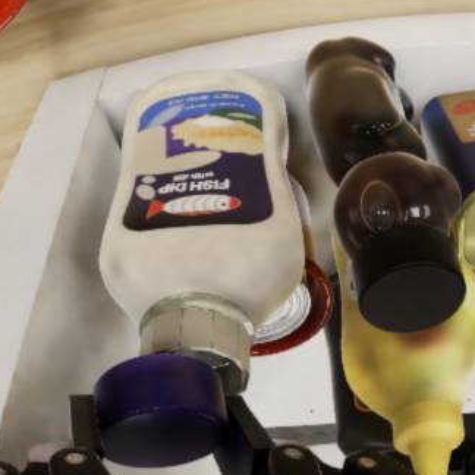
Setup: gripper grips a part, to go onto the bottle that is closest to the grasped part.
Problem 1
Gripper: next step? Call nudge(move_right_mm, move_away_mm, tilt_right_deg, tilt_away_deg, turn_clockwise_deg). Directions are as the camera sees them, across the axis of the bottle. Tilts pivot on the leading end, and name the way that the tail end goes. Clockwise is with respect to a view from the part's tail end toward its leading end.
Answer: nudge(11.2, 2.8, -11, 1, 0)
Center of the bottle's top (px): [193, 378]
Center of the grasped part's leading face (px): [156, 390]
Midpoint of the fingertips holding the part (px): [153, 421]
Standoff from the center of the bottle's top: 7.2 mm
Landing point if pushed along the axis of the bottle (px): [158, 370]
